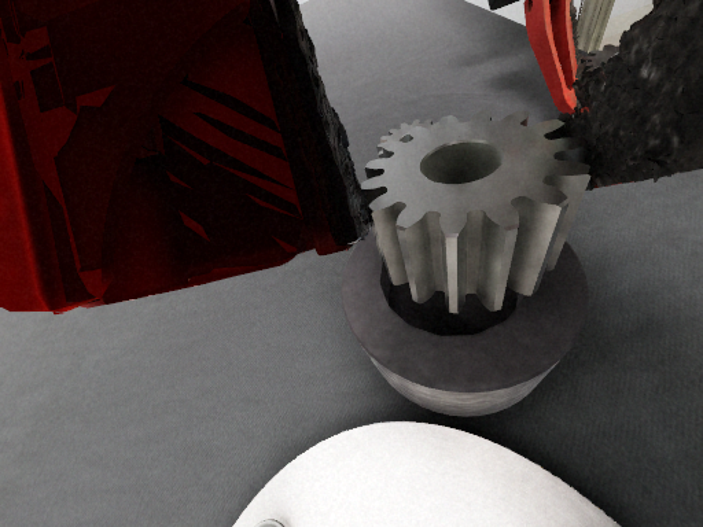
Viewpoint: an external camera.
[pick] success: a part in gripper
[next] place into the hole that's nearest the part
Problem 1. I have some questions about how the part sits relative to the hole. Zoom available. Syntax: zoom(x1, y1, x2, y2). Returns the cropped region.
zoom(240, 130, 600, 490)
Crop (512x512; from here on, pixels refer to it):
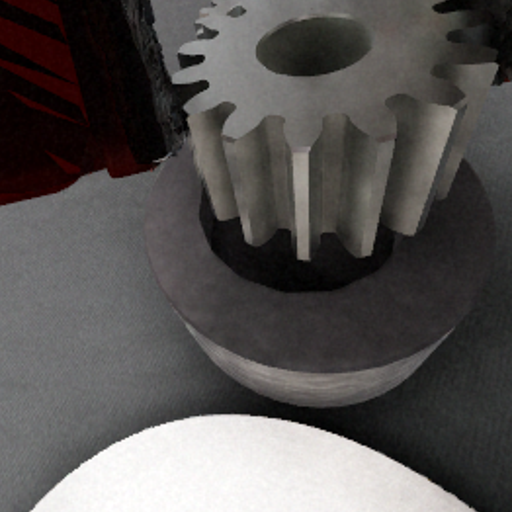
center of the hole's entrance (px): (294, 200)
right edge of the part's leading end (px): (447, 157)
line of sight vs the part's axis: 43 degrees
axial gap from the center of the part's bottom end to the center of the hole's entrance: 15 mm
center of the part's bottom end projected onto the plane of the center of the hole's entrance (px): (311, 206)
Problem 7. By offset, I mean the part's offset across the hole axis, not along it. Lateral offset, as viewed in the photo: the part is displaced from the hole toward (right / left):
Right
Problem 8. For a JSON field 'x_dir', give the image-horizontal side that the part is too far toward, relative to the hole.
right
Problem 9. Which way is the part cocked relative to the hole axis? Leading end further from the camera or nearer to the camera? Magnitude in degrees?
nearer, 3 degrees
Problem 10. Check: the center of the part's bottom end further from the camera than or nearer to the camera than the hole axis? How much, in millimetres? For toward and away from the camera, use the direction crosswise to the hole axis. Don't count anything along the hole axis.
nearer, 2 mm
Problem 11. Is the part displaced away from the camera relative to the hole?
No
